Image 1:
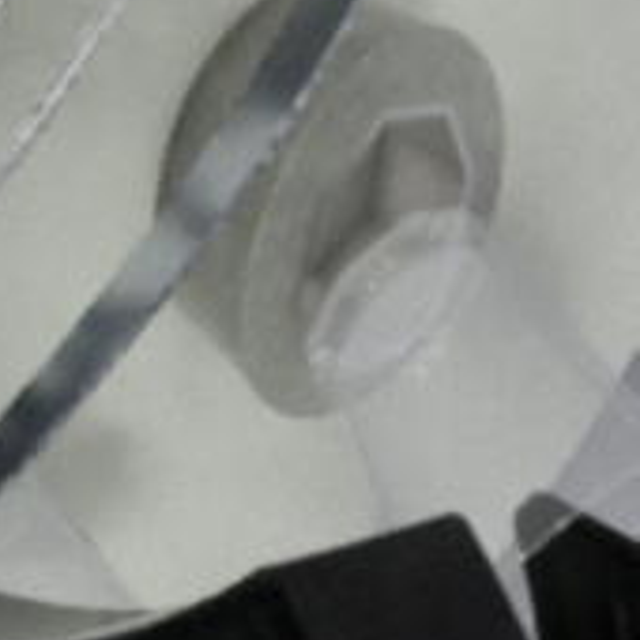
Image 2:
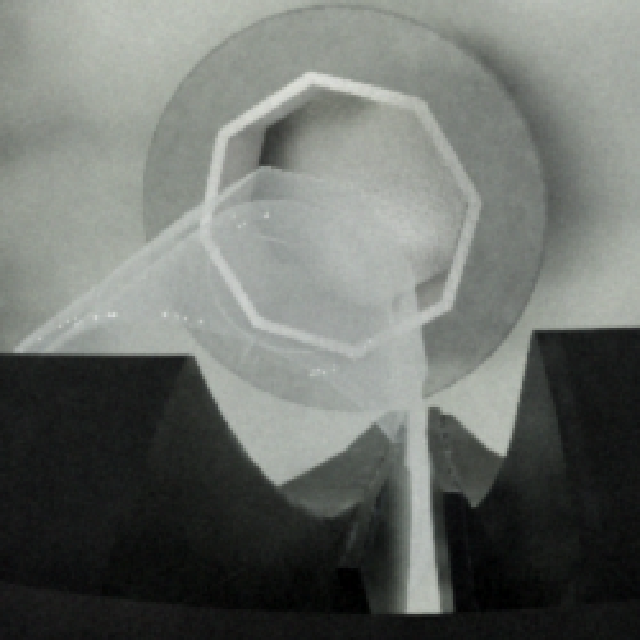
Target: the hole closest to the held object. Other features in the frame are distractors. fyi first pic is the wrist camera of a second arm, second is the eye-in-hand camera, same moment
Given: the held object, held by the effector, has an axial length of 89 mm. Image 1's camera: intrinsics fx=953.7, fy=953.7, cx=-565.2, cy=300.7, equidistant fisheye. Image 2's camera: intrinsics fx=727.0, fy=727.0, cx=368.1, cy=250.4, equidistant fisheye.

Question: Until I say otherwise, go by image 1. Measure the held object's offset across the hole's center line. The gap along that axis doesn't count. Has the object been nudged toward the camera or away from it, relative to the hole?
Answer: Toward it

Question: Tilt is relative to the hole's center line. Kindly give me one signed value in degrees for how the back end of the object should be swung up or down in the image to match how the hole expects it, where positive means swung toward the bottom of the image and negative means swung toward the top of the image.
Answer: -12°
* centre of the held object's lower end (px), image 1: (391,299)
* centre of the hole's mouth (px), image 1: (390,238)
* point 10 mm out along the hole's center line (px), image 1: (412,256)
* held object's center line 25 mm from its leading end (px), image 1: (438,368)
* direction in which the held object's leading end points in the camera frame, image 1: [0.07, -0.69, 0.72]
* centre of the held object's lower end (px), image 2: (290,278)
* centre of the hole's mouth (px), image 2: (333,219)
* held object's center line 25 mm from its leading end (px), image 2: (271,326)
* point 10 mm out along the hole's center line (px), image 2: (325,226)
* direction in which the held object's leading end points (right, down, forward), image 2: [0.10, -0.44, 0.89]
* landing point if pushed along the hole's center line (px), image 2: (306,263)
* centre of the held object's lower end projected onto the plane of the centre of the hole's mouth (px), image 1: (354,267)

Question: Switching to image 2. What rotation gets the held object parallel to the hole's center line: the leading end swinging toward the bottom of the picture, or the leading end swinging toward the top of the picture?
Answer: down

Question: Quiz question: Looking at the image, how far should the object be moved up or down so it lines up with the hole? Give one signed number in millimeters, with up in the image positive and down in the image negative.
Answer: +13.7 mm

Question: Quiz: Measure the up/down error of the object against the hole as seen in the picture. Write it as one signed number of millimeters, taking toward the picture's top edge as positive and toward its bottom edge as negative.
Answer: -13.7 mm
